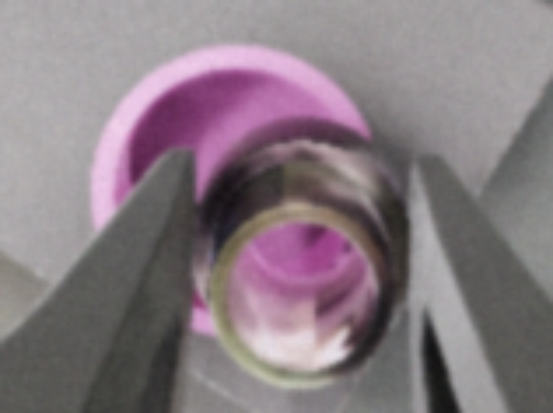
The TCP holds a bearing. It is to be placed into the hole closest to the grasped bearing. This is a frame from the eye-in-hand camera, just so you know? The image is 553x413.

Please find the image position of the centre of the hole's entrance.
(236, 190)

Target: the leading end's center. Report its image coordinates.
(302, 218)

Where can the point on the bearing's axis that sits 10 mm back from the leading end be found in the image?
(301, 255)

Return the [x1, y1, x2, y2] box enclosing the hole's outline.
[114, 68, 357, 312]

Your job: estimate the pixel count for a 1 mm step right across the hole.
8.2

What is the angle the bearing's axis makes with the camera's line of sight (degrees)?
22

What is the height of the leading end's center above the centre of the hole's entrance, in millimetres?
3.8

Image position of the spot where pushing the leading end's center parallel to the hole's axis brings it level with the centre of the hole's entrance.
(302, 206)

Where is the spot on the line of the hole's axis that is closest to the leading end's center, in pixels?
(234, 201)

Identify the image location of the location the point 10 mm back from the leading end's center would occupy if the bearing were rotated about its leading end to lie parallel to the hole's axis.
(304, 253)

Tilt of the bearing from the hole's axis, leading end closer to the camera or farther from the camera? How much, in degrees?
1 deg closer

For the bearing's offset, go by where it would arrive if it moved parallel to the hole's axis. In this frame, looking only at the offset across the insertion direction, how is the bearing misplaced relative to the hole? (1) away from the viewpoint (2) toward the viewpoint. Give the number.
1

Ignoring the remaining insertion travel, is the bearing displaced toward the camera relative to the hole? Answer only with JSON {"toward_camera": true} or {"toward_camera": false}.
{"toward_camera": false}

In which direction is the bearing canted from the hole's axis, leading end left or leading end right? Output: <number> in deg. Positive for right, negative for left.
1
